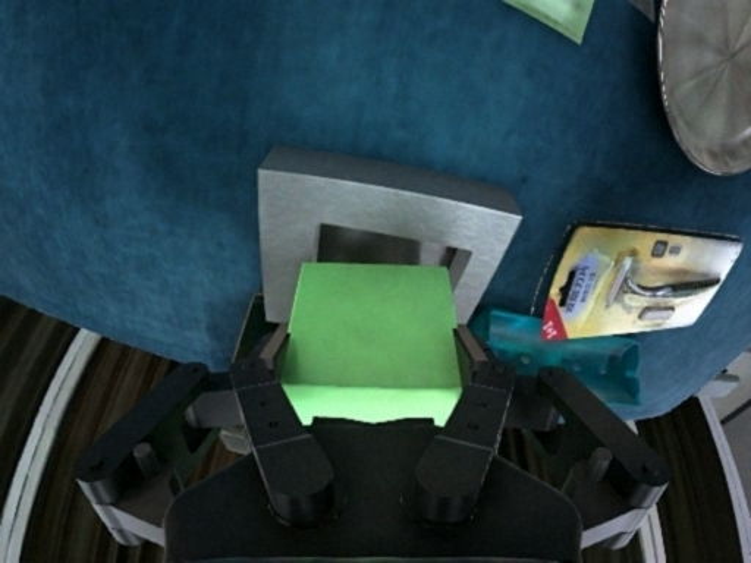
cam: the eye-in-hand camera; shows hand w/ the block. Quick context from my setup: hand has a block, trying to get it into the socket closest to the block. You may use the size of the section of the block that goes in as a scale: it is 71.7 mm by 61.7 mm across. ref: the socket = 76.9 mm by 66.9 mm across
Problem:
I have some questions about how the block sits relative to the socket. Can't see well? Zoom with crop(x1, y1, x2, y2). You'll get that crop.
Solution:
crop(290, 150, 570, 430)
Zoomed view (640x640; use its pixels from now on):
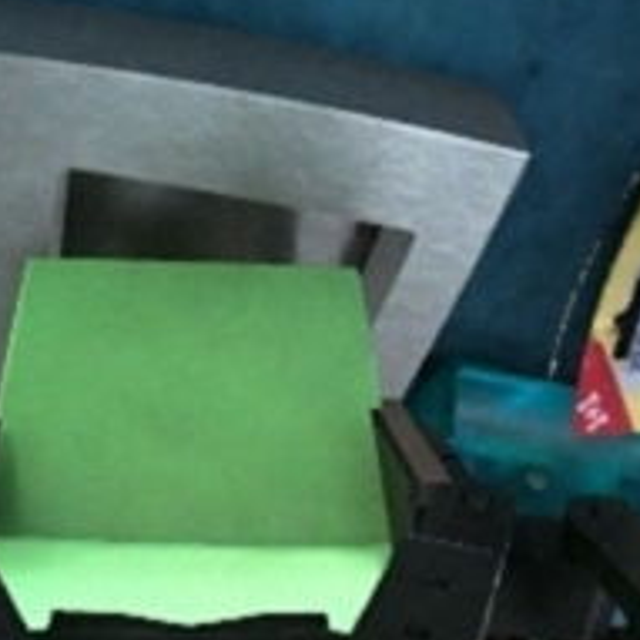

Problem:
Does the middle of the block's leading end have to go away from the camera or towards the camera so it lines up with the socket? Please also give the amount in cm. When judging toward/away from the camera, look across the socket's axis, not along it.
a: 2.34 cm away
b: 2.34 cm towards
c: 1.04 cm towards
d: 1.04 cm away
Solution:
c

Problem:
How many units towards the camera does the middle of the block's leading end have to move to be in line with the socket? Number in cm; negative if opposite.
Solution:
+1.04
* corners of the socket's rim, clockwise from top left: (55, 165), (419, 228), (329, 418), (41, 377)
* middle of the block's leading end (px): (189, 352)
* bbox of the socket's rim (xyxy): [41, 165, 419, 418]

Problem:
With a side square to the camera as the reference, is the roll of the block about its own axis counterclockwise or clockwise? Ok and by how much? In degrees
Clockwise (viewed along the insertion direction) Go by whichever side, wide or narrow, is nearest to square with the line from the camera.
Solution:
counterclockwise, 2°
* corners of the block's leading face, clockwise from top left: (24, 252), (358, 264), (321, 430), (57, 419)
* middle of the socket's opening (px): (212, 311)

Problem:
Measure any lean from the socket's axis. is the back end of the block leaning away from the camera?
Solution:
yes

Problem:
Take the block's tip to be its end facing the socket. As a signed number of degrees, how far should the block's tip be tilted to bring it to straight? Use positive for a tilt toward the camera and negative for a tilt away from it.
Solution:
-2°
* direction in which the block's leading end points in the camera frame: [0.04, -0.72, 0.70]
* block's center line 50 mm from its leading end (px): (177, 542)

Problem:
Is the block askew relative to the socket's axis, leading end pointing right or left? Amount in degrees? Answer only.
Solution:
0°
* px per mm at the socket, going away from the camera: 3.1

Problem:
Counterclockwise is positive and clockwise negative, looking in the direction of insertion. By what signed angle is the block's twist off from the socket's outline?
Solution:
+9°

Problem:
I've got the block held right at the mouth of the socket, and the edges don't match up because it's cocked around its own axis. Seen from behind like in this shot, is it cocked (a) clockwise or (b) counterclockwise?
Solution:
b
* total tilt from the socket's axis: 2°
